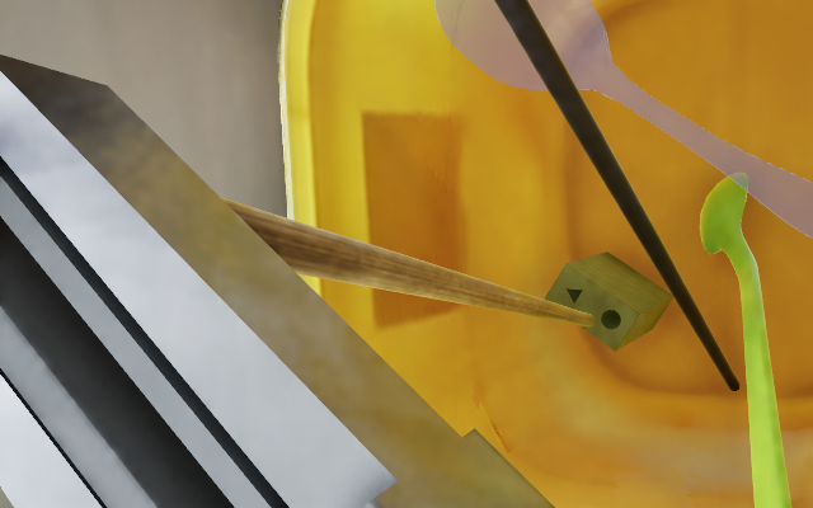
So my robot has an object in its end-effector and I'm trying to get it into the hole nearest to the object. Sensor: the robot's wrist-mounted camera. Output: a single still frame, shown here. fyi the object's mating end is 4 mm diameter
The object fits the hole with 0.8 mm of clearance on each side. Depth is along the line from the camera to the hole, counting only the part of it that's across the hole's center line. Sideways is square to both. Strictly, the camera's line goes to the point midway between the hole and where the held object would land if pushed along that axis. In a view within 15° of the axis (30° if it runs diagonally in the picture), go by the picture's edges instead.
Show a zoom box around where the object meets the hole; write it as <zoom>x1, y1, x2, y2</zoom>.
<zoom>560, 240, 690, 370</zoom>
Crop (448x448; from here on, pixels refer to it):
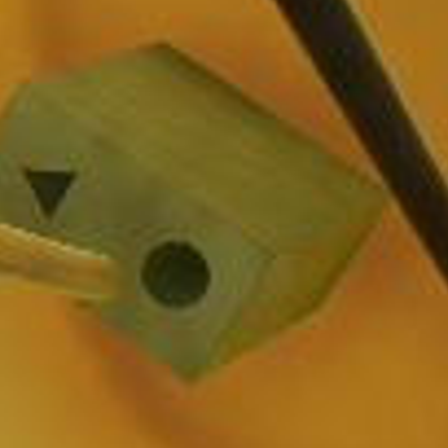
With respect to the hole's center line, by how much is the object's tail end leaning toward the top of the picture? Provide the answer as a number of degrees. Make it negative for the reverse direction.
9
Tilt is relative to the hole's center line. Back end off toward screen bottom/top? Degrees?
Toward screen top, 9°
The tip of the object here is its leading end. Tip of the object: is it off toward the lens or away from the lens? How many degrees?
Away from the lens, 9°
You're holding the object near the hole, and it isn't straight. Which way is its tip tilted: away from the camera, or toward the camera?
away
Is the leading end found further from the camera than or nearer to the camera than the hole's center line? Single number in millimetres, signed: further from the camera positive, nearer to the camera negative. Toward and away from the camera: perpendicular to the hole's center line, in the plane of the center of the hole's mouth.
2.3
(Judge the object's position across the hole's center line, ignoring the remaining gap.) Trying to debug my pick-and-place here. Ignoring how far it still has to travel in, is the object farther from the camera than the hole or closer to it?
Farther
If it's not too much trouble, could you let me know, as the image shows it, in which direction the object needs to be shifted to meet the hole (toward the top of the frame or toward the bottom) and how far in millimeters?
Toward the bottom of the frame, 2.2 mm
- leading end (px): (102, 279)
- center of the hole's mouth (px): (175, 275)
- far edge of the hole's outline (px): (145, 289)
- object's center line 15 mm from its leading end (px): (53, 267)
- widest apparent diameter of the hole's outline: 71 px
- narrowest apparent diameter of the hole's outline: 65 px
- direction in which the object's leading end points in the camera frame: [0.42, 0.13, 0.90]
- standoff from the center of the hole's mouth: 9.4 mm
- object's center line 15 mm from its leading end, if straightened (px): (38, 309)
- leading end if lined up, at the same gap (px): (140, 293)
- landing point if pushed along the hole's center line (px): (139, 262)
